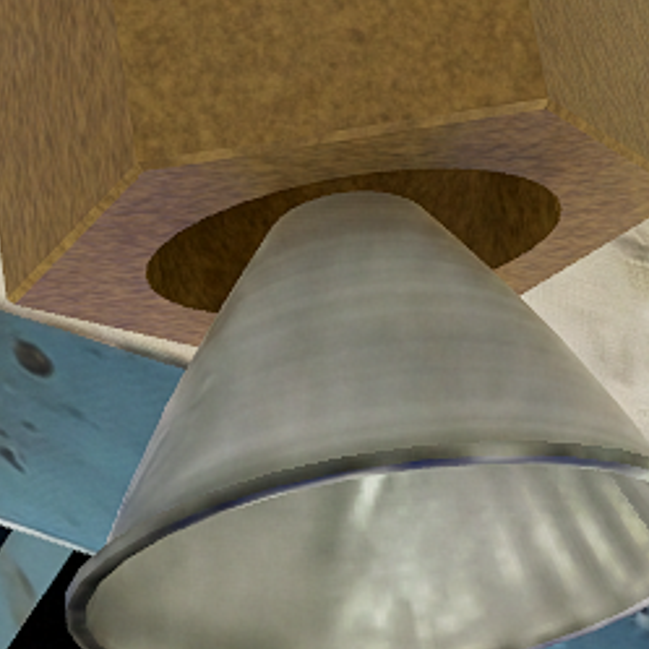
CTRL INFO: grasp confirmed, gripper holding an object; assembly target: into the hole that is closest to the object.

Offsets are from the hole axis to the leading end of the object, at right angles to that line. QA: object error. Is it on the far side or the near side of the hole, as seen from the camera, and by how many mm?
Near side, 10.8 mm
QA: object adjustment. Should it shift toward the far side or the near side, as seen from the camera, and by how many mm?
Far side, 10.8 mm
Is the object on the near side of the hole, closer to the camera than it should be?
Yes
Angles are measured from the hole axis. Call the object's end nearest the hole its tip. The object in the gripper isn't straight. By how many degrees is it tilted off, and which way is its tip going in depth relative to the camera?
12°, tip away from the camera
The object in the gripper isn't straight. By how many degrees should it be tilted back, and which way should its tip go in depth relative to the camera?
12°, tip toward the camera
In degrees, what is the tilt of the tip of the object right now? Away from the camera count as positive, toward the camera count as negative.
+12°
